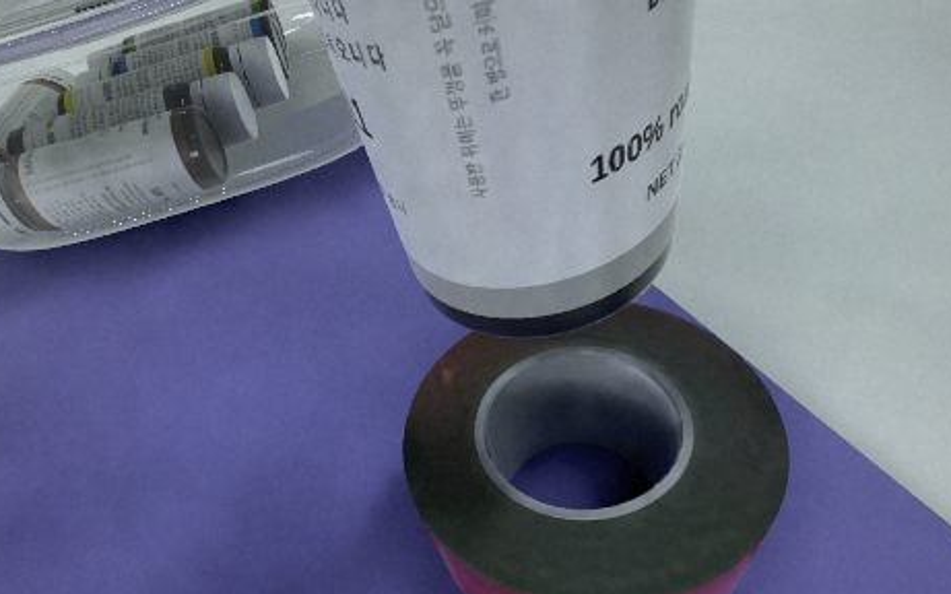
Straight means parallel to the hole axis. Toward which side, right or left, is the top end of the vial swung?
left

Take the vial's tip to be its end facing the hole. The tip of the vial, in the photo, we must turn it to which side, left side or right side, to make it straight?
left

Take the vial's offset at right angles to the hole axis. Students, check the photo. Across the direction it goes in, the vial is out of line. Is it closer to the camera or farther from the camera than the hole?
Closer

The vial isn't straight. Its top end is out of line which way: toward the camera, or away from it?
toward

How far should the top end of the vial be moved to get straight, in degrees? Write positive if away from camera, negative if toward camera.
+2°

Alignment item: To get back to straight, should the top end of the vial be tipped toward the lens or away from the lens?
The top end should be tipped 2° away from the lens.

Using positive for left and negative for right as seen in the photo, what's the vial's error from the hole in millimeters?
+3.9 mm

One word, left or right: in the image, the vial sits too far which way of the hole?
left
